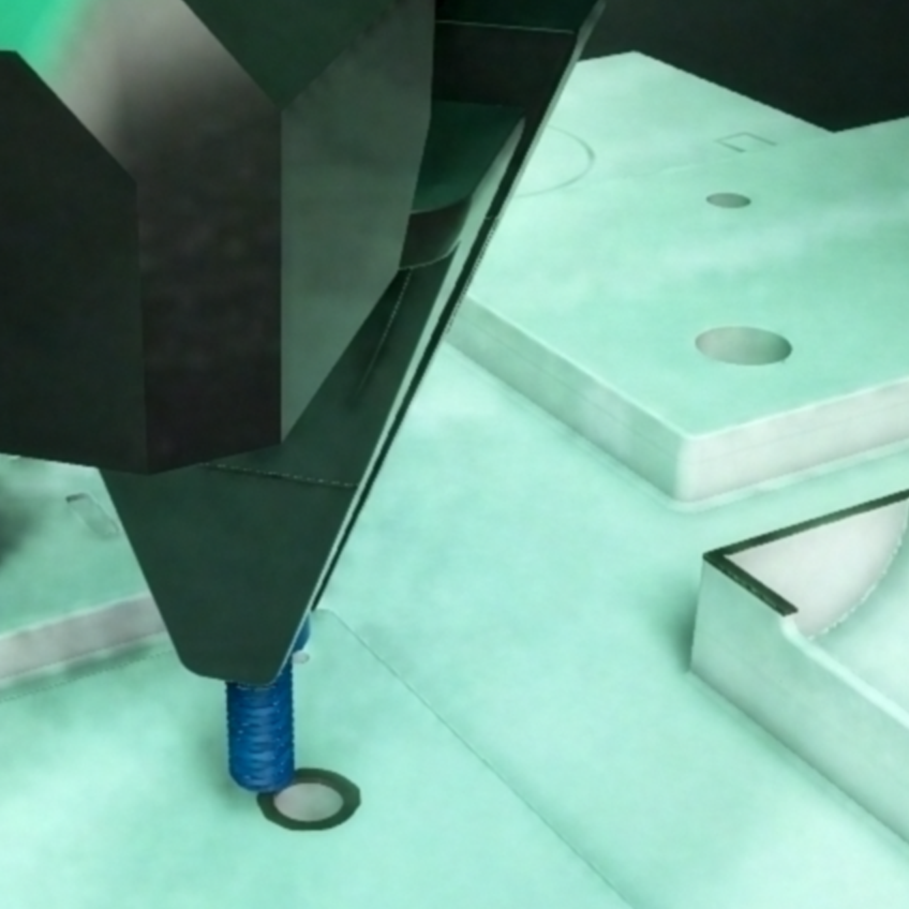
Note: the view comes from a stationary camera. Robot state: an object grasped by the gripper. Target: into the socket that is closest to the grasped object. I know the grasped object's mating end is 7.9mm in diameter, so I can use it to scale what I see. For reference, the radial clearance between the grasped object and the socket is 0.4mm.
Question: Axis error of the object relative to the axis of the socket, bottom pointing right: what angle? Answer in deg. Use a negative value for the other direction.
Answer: 0
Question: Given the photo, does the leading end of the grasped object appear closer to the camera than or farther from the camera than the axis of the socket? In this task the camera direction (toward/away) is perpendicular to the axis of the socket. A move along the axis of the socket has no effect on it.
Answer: Closer
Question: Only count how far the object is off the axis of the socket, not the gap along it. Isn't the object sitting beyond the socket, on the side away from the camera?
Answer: No
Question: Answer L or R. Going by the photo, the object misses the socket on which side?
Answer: L
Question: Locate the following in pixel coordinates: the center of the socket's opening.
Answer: (308, 799)
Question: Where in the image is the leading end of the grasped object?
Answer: (261, 773)
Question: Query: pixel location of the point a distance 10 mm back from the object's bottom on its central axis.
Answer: (259, 705)
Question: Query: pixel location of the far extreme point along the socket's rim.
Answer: (308, 777)
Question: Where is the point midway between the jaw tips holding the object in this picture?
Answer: (259, 644)
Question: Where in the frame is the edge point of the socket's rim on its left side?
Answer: (273, 799)
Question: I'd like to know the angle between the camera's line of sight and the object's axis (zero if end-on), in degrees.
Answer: 53 degrees
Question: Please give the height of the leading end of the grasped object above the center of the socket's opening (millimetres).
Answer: 8.1 mm
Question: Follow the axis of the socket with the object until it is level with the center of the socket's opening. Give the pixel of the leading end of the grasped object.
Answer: (263, 825)
